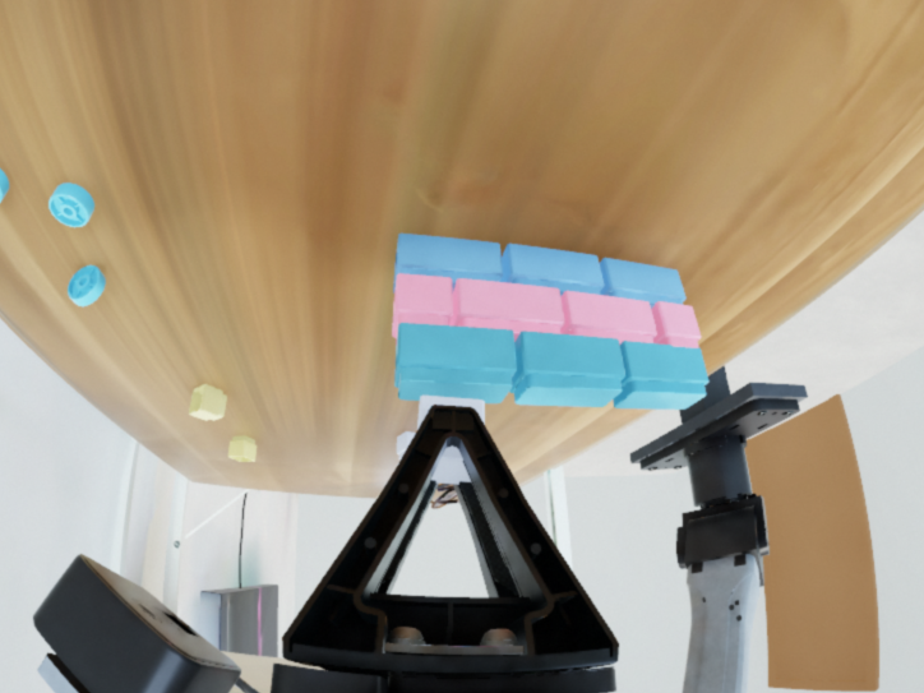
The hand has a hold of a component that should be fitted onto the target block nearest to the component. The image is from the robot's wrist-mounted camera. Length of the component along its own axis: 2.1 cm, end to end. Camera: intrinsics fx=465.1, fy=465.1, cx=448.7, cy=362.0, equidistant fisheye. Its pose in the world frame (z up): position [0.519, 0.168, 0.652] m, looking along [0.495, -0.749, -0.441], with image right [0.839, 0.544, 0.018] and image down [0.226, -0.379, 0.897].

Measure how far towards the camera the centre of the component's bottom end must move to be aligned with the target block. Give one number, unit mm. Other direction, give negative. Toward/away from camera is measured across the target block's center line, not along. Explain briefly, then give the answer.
Leading end at (449, 414), target block at (454, 393)
Gap along the axis ≈ 9.2 mm
Pushed straight on, it lands at (449, 388)
Its miss has a component of 4.8 px nearer to the camera
Scale that way ≈ 1.15 px/mm
Offset = 4.8 / 1.15 = 4.2 mm
Final answer: -4.2
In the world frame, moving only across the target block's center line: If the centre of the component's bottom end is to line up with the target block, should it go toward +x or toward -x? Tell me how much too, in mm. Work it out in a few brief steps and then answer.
Move to the right ≈ 1.6 mm, along [0.83, 0.56, 0.00]
Move further from the camera ≈ 4.2 mm, along [0.56, -0.83, 0.00]
x: 1.6 × 0.83 + 4.2 × 0.56 = 3.7 mm
Final answer: +x, 3.7 mm
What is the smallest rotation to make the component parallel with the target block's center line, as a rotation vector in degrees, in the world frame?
[10, 10, 0]
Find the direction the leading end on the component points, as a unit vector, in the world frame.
[0.17, -0.18, -0.97]
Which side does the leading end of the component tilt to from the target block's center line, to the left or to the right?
Right
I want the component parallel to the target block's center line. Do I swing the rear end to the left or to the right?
Right
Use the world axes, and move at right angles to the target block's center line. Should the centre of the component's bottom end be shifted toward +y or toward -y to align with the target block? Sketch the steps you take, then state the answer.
Move to the right ≈ 1.6 mm, along [0.83, 0.56, 0.00]
Move further from the camera ≈ 4.2 mm, along [0.56, -0.83, 0.00]
y: 1.6 × 0.56 + 4.2 × -0.83 = -2.6 mm
Final answer: -y
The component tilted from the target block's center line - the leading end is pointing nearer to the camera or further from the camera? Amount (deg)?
Further, 14°
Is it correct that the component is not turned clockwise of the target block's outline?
Yes
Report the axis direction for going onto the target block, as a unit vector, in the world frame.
[0.00, 0.00, -1.00]
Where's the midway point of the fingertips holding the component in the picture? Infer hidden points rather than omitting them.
(446, 434)
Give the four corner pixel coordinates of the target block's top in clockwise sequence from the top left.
(400, 380), (514, 385), (501, 404), (397, 400)
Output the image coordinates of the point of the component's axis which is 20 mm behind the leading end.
(447, 469)
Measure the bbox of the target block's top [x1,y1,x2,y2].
[397, 380, 514, 404]
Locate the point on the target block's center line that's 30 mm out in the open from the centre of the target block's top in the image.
(456, 480)
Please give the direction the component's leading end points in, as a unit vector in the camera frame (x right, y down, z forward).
[0.03, -0.76, 0.64]
